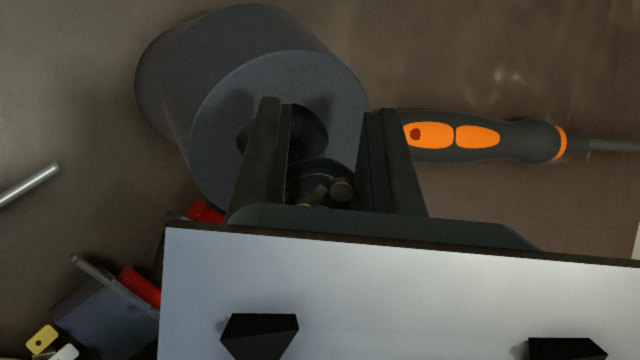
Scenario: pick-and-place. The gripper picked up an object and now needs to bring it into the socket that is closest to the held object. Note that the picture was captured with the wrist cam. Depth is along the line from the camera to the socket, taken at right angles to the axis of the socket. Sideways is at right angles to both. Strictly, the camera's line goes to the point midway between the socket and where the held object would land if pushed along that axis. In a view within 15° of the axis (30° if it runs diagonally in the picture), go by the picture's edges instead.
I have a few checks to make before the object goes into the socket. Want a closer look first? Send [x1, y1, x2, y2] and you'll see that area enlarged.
[190, 40, 400, 250]
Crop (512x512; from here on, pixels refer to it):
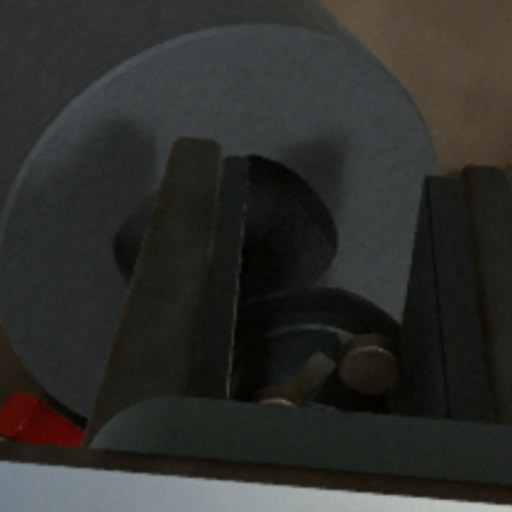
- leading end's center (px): [314, 372]
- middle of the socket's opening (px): [228, 247]
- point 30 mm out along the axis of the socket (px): [334, 401]
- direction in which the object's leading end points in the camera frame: [0.06, -0.61, 0.79]

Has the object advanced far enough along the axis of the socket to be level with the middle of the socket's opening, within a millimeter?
no
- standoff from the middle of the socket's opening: 25 mm
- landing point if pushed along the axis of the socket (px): [230, 249]

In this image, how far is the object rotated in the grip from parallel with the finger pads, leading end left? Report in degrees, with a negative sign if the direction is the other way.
-2
